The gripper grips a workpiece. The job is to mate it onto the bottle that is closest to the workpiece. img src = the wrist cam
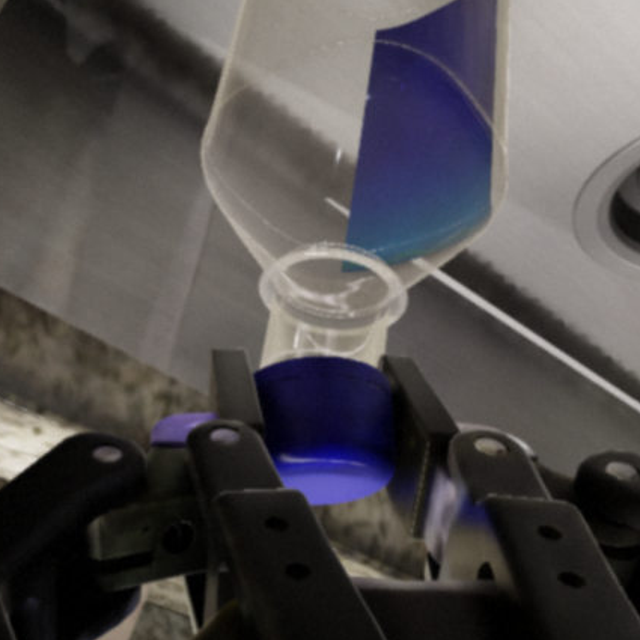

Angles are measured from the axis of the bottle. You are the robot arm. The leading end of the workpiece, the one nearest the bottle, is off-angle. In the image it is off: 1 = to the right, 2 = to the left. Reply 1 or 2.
2
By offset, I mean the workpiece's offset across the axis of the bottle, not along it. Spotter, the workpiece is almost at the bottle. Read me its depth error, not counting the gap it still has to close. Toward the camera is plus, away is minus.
+3.3 mm
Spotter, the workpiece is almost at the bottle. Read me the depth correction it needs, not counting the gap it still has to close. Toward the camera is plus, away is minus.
-3.3 mm
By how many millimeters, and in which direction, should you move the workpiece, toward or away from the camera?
3.3 mm away from the camera
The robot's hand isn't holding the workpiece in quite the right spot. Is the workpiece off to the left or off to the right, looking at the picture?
It's off to the left.
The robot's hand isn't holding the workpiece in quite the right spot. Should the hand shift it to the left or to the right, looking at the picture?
It should shift it to the right.
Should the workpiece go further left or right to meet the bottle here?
right
